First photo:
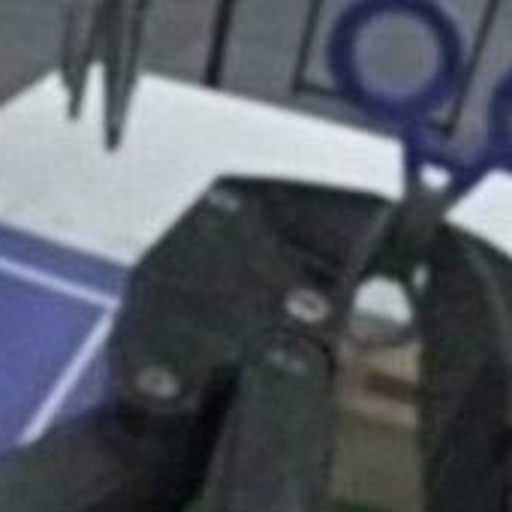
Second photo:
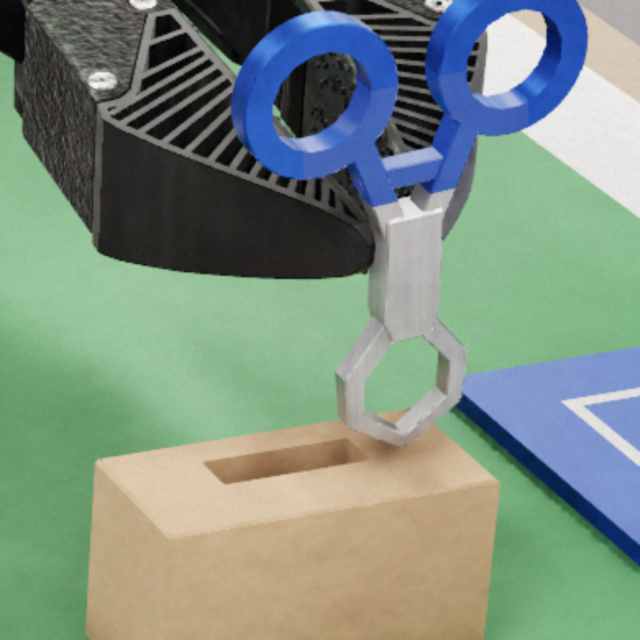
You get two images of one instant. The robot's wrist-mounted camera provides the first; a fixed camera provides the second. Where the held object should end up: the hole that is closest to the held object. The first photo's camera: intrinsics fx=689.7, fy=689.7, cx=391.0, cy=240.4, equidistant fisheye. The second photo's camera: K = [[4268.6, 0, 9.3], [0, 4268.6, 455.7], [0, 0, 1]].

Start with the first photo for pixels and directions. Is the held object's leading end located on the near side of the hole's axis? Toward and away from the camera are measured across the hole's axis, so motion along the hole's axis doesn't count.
no
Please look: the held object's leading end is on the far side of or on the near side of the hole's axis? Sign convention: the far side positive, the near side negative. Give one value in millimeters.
+4
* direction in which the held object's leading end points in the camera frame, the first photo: [-0.36, 0.81, 0.46]
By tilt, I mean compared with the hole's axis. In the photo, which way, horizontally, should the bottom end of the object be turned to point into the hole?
Right
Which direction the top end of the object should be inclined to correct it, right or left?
It should be inclined to the left.
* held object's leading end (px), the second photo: (398, 442)
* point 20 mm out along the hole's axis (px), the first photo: (447, 334)
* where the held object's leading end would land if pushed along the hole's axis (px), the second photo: (396, 462)
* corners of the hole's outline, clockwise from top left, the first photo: (368, 368), (476, 397), (475, 422), (363, 392)
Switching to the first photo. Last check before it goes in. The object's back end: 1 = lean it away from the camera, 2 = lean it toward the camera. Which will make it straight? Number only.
2
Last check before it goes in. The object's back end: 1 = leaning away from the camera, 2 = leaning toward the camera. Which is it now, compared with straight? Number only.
1
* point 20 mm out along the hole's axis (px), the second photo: (294, 352)
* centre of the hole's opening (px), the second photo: (286, 461)
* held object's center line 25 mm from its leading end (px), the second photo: (403, 313)
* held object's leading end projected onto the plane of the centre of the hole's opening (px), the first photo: (355, 358)
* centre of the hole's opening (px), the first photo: (421, 395)
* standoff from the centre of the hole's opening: 4 mm
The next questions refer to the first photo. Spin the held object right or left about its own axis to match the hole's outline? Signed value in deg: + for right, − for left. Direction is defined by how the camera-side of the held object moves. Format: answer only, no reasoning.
0
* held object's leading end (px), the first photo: (359, 347)
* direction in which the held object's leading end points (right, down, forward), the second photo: [0.02, 0.84, 0.54]
